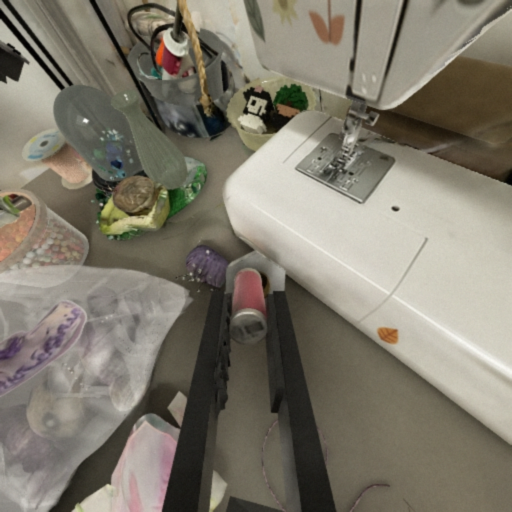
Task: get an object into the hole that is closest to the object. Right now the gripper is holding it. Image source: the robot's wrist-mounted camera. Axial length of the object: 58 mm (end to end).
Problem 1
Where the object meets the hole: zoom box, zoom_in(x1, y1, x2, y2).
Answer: zoom_in(190, 240, 290, 340)
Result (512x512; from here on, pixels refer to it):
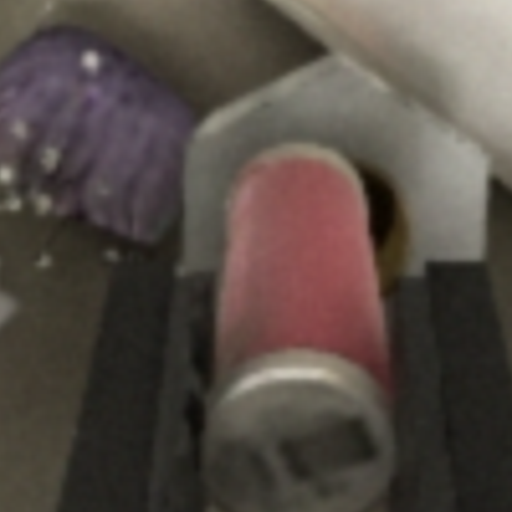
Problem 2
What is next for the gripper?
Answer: Swing the object's rear end 15° up in the image, pivoting on its leading end. Move the object 6 mm right and 5 mm down in the image. Then push it straight in.
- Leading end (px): (296, 206)
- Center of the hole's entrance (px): (334, 237)
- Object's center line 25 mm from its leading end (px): (297, 292)
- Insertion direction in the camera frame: [-0.03, -0.08, 1.00]
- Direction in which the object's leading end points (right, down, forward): [-0.04, -0.33, 0.94]
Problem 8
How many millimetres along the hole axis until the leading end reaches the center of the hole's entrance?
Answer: Unclear from nearly end-on: about 0 to 11 mm. A look from the side would settle it.
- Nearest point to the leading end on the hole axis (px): (335, 242)
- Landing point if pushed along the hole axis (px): (296, 202)
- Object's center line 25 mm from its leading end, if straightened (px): (294, 245)
